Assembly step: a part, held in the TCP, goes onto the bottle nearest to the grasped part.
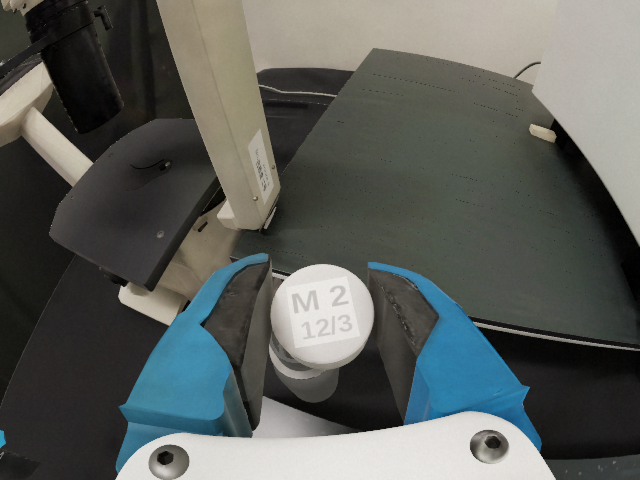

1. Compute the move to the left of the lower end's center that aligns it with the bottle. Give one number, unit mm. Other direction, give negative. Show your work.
Lower end at (324, 325), bottle at (297, 334)
Gap along the axis ≈ 36.3 mm
Pushed straight on, it lands at (326, 346)
Its miss has a component of 25.2 px to the right
Scale that way ≈ 1.73 px/mm
Offset = 25.2 / 1.73 = 14.6 mm
=> 14.6
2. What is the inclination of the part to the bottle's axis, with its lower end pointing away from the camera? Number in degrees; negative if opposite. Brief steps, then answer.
If it were straight, the part would be seen about 20° from end-on
It's seen about 11° from end-on
Its tail end leans 20 - 11 = 9° nearer to the camera, so its lower end points further from the camera
=> 9
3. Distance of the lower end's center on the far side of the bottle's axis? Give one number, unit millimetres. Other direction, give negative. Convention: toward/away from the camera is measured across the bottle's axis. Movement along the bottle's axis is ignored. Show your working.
Lower end at (324, 325), bottle at (297, 334)
Gap along the axis ≈ 36.3 mm
Pushed straight on, it lands at (326, 346)
Its miss has a component of 18.1 px nearer to the camera
Scale that way ≈ 1.62 px/mm
Offset = 18.1 / 1.62 = 11.2 mm
=> -11.2
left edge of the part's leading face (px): (280, 334)
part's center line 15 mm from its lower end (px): (323, 318)
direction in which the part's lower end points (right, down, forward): [0.05, 0.46, 0.88]
